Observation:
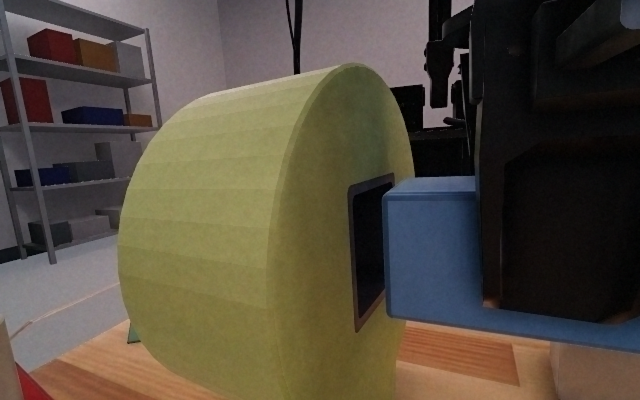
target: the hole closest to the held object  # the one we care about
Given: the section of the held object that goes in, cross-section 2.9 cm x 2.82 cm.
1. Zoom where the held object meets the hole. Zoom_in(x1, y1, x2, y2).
zoom_in(320, 100, 560, 340)
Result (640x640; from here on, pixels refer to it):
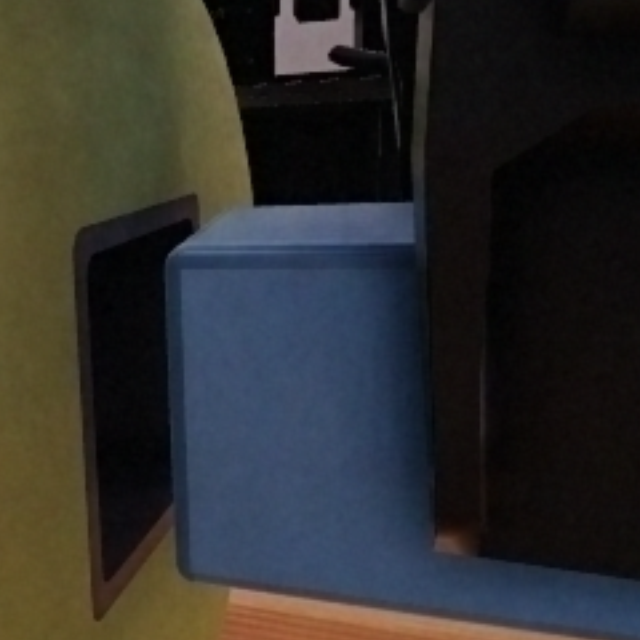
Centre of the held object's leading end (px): (199, 372)
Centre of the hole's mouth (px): (153, 380)
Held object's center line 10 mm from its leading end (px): (309, 378)
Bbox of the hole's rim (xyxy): [85, 216, 201, 588]
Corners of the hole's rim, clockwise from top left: (85, 256), (192, 216), (201, 467), (103, 588)
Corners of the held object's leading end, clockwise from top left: (159, 249), (219, 206), (226, 457), (172, 586)
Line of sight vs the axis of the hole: 70.3°
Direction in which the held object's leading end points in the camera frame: [-0.91, 0.00, 0.41]
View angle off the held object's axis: 79.4°
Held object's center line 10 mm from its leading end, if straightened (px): (308, 381)
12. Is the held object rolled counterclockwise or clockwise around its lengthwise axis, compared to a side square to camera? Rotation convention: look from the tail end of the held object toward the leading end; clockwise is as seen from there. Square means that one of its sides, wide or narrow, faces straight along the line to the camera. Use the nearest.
Counterclockwise
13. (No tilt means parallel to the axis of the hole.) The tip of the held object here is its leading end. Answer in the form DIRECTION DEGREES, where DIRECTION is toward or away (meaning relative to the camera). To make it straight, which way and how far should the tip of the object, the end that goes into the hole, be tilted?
away 6.2
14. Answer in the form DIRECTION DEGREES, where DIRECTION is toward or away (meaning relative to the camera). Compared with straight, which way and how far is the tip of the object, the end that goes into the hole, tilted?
toward 6.2
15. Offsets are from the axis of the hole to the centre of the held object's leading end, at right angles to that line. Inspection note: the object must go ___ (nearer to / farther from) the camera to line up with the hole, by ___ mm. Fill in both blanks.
Farther from, 4 mm
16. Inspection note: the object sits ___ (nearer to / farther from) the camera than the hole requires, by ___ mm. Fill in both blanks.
Nearer to, 4 mm
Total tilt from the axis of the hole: 6.4°
